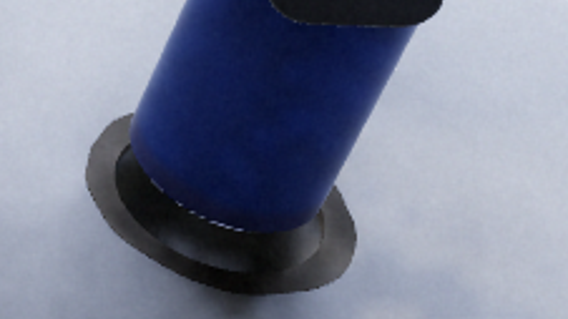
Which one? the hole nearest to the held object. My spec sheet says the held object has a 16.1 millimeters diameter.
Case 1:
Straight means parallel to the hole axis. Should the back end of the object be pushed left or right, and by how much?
Left, 4°
